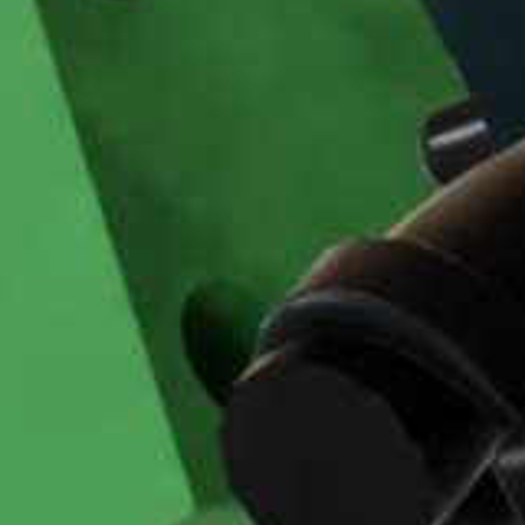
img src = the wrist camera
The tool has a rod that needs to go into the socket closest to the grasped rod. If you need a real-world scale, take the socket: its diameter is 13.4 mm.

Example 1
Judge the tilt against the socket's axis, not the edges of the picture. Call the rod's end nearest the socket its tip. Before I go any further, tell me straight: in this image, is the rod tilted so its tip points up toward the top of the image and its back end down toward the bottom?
Yes
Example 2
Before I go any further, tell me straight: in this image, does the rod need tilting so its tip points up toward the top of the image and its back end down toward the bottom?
No
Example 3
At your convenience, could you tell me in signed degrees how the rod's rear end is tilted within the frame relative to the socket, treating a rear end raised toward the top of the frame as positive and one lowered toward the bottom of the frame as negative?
-13°
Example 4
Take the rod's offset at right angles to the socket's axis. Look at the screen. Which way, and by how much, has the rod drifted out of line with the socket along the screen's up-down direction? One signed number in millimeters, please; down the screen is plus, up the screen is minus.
-4.5 mm
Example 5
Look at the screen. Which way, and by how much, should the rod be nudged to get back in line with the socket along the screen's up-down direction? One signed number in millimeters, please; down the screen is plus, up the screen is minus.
+4.5 mm
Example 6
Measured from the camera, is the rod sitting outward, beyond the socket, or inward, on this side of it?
Inward
